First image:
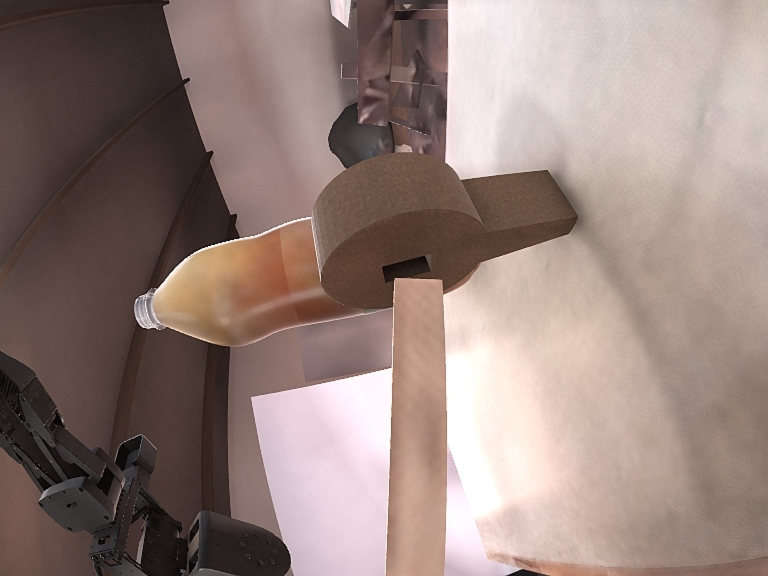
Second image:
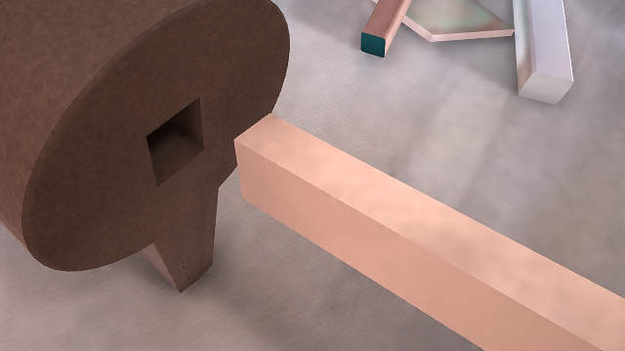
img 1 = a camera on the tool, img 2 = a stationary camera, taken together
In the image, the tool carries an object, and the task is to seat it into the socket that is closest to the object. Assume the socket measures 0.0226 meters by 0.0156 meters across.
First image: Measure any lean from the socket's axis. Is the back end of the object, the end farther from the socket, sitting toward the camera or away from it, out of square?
Toward the camera
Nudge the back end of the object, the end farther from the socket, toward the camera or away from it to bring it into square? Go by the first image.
Away from it
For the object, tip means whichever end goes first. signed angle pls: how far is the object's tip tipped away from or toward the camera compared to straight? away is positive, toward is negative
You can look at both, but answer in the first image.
+4°
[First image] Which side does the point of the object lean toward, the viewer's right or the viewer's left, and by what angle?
The viewer's right, 15°
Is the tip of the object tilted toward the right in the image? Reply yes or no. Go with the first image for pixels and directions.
yes
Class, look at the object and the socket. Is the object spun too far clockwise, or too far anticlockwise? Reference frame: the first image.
clockwise
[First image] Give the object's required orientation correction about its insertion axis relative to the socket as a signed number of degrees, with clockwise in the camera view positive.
-7°
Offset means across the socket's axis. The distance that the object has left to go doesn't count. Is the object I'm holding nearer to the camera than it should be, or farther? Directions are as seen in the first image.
It's nearer than it should be.
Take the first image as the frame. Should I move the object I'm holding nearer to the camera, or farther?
I should move it farther.
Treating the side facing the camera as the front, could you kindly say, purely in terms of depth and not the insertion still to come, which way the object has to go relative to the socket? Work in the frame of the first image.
Toward the back
